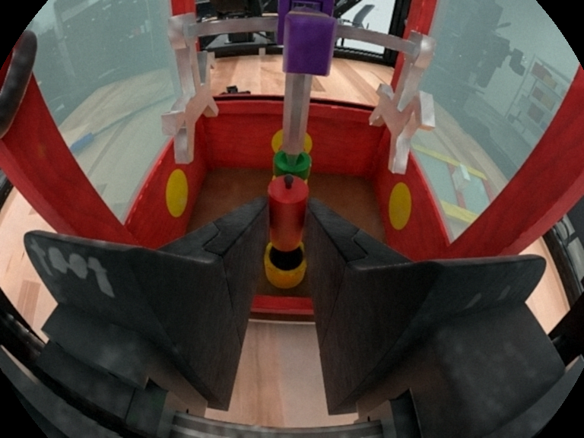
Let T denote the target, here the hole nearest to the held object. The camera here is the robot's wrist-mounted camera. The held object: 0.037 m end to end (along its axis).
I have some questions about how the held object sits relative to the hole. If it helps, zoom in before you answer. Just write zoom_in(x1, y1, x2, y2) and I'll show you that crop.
zoom_in(220, 140, 360, 280)
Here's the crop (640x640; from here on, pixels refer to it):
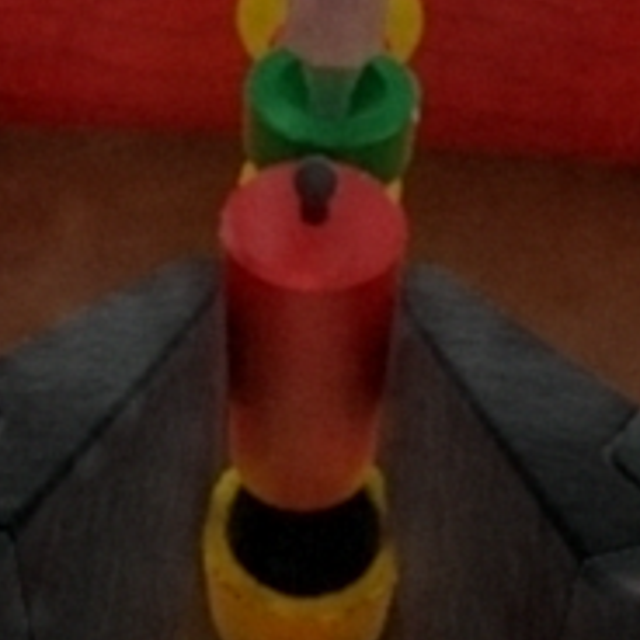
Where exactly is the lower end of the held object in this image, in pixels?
(302,452)
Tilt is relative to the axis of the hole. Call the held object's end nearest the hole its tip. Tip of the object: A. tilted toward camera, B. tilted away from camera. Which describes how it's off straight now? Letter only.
A
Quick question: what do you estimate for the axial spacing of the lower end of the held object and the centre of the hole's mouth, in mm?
3 mm
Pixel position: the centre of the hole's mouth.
(304,526)
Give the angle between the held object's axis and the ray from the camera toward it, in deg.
33.6°
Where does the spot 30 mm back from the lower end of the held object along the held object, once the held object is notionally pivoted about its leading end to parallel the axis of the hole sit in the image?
(316,249)
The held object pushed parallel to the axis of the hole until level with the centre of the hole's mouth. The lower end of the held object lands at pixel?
(301,468)
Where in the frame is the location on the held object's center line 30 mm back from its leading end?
(313,234)
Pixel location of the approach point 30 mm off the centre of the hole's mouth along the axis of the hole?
(319,344)
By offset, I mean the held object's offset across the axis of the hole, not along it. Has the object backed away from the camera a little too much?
Yes
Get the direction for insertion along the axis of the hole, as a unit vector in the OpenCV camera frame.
[-0.06, 0.58, 0.81]
